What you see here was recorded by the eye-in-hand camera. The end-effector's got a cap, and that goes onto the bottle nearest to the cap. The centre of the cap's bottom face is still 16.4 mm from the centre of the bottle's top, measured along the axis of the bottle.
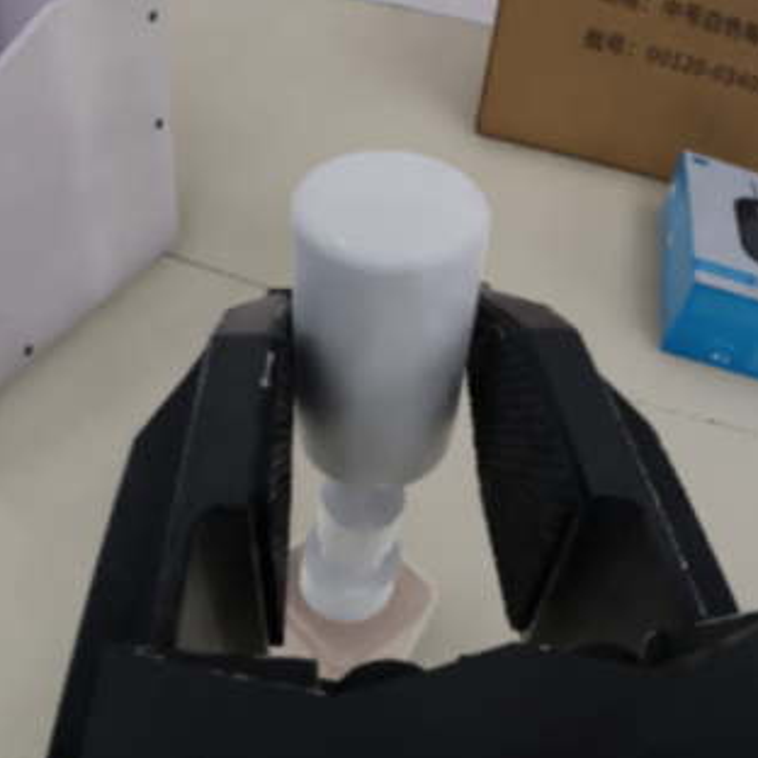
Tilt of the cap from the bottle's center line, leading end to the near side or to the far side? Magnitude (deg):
0°
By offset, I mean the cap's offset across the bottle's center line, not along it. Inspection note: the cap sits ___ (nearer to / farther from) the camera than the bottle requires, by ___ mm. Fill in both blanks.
Farther from, 2 mm
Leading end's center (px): (374, 426)
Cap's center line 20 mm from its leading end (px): (381, 335)
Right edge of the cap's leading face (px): (452, 436)
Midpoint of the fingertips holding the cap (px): (375, 299)
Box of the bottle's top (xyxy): [321, 458, 406, 529]
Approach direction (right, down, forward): [-0.08, 0.79, 0.61]
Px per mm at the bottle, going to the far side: 4.9
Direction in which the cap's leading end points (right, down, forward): [-0.02, 0.80, 0.59]
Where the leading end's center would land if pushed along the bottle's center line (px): (364, 482)
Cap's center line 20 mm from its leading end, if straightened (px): (390, 337)
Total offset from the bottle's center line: 2 mm
